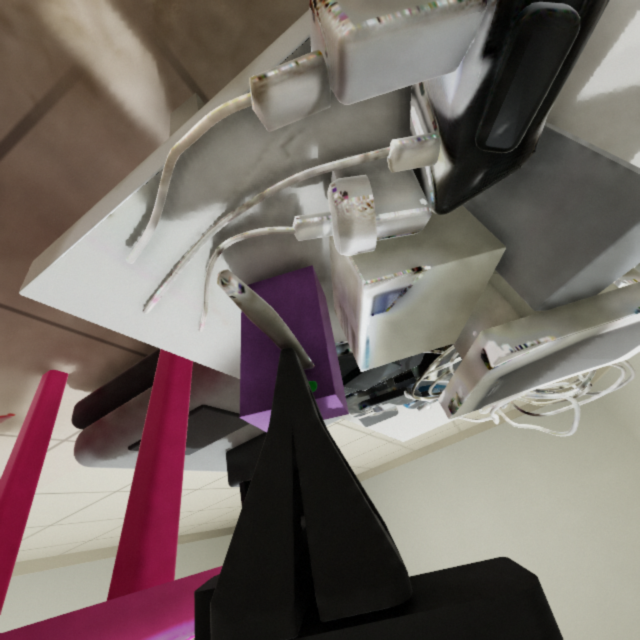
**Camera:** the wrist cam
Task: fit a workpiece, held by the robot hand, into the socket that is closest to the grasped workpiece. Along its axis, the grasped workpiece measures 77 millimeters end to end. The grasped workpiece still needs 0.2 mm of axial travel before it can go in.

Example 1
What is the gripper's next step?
Swing the workpiece's tail end 4° toward the top of the picture, pivoting on its leading end. Move the workpiece 10.0 mm toward the bottom of the picture. Then push it straight in.
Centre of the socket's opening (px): [305, 387]
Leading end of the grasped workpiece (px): [307, 367]
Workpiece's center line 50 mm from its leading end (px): [264, 320]
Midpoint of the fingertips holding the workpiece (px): [289, 351]
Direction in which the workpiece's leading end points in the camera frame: [0.26, 0.47, 0.85]
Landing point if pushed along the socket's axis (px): [307, 367]
